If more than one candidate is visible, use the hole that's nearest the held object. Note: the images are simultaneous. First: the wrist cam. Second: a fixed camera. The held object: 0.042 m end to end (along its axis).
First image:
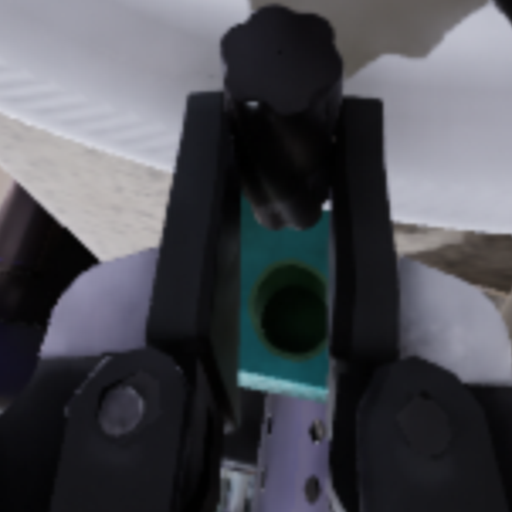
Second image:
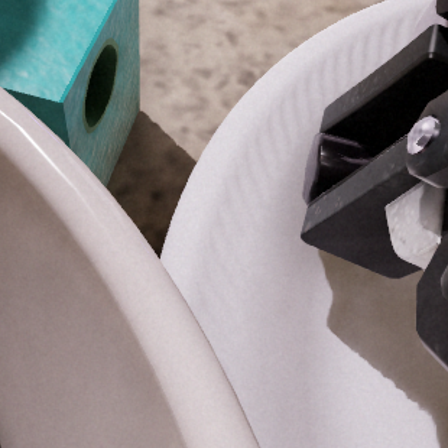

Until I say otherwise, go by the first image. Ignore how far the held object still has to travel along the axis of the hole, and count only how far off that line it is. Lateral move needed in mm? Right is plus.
-1 mm

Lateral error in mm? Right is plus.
1 mm

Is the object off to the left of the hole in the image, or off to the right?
It's off to the right.

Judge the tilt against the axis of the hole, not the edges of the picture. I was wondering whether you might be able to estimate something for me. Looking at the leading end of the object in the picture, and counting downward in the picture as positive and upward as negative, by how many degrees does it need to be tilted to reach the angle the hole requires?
-2°

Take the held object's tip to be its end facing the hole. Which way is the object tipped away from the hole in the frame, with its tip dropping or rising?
dropping

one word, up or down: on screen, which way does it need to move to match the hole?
down

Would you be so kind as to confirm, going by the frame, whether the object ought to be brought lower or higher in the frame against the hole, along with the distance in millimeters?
Lower, 10 mm
